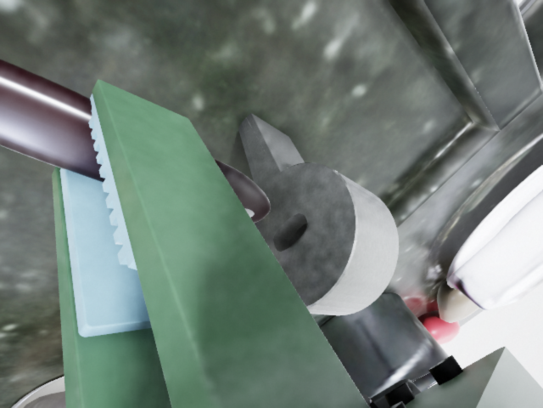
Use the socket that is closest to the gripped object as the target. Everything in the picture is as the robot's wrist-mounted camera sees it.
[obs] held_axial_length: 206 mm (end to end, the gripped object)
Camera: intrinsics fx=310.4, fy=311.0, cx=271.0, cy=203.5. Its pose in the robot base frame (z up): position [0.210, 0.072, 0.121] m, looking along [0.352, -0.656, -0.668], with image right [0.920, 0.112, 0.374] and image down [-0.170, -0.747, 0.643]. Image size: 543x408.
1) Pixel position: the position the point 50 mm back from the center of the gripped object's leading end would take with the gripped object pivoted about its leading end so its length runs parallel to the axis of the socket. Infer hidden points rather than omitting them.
(118, 159)
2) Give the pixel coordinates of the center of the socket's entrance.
(289, 232)
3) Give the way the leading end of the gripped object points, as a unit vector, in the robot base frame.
[0.83, -0.55, 0.09]
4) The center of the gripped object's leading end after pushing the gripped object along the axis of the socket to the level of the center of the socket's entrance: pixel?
(300, 225)
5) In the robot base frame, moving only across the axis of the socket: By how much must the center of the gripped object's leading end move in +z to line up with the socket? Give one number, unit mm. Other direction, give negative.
-1.8
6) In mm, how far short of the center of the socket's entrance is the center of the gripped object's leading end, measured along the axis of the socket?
19.8 mm
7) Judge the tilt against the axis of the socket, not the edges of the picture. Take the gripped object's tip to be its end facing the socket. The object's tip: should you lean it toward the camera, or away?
away
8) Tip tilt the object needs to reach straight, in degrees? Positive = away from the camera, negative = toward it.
+4.5°
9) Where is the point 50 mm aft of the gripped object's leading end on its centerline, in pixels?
(117, 152)
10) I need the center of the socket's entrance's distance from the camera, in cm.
12.6 cm
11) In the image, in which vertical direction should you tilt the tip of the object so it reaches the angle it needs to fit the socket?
Up
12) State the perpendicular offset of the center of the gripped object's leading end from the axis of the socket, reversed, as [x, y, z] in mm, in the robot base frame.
[-3.2, -4.8, -1.8]
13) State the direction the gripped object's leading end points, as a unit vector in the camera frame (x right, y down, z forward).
[0.74, 0.32, 0.59]
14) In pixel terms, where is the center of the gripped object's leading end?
(264, 212)
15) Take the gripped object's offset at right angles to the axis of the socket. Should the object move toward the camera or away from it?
away
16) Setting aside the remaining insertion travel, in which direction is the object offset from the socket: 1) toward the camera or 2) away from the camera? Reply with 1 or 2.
1
